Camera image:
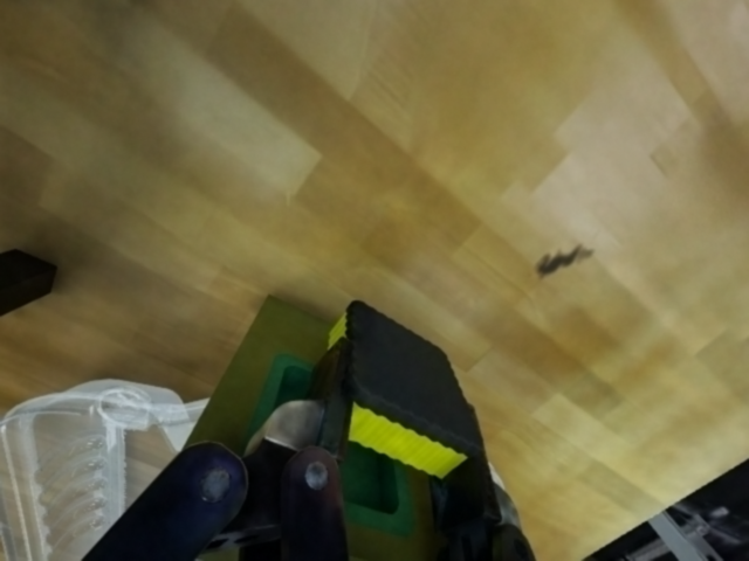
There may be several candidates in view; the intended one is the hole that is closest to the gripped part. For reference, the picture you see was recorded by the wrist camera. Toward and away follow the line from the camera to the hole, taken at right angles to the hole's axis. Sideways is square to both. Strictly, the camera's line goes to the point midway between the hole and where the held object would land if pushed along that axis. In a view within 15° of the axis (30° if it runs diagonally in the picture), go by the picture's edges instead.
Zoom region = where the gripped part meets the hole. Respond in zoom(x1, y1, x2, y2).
zoom(220, 241, 540, 561)
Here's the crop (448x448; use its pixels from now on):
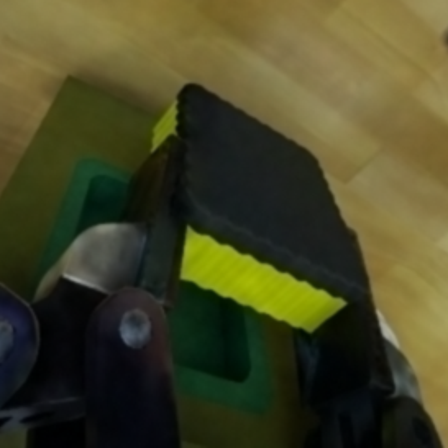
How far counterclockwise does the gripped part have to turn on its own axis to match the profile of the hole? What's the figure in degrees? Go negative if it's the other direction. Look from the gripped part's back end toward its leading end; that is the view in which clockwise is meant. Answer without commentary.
-1
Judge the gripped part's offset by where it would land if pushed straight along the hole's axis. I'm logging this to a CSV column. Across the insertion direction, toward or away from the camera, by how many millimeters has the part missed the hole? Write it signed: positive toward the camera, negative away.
-4
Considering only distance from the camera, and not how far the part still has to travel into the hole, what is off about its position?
It is too far from the camera
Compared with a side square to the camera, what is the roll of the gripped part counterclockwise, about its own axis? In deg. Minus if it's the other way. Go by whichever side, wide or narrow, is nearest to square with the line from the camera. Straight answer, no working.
35
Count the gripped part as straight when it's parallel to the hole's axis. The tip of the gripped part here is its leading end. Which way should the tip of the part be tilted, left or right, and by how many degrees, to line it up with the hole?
Right, 5 degrees
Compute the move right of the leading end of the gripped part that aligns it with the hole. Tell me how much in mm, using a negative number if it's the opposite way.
-6
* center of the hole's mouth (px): (162, 263)
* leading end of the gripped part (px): (225, 218)
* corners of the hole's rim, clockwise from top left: (93, 169), (231, 227), (254, 388), (47, 325)
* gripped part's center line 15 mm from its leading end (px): (259, 182)
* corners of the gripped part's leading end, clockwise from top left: (152, 122), (278, 191), (320, 341), (136, 263)
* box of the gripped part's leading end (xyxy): [136, 122, 320, 341]
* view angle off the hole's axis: 48 degrees
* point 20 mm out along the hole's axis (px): (198, 215)
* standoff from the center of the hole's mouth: 22 mm
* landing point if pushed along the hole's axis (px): (185, 270)
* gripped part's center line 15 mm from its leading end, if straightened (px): (255, 179)
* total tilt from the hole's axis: 5 degrees
